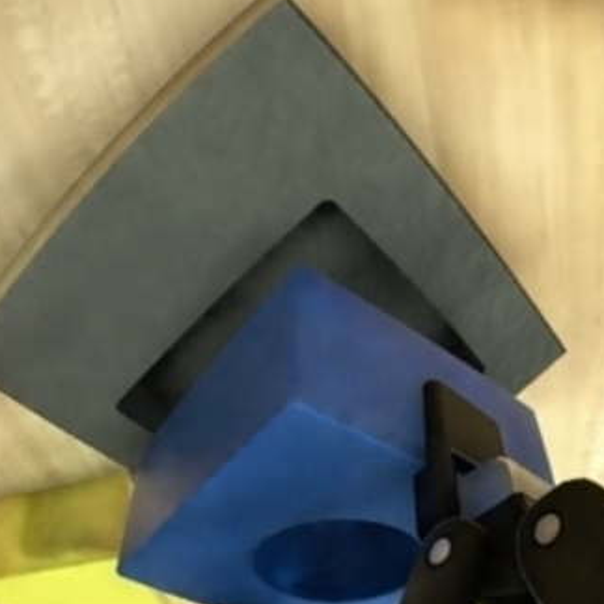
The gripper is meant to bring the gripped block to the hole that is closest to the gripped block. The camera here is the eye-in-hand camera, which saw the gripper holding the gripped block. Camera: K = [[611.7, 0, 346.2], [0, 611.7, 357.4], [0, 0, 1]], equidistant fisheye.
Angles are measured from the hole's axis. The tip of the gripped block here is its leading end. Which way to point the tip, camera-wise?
Away from the camera.

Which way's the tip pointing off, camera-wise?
Toward the camera.

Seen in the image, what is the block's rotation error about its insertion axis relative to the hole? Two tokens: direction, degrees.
anticlockwise 13

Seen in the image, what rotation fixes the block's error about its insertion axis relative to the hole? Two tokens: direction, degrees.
clockwise 13

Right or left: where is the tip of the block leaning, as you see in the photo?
right
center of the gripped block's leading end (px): (335, 434)
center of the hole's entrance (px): (314, 388)
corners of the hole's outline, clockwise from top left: (110, 408), (328, 192), (491, 369), (305, 523)
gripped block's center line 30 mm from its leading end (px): (337, 536)
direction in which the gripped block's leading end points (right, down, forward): [-0.03, -0.67, 0.74]
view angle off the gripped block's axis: 50°
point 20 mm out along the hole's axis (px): (334, 434)
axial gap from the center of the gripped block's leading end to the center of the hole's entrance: 19.9 mm
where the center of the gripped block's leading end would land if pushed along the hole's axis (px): (316, 389)
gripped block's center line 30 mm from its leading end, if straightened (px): (372, 520)
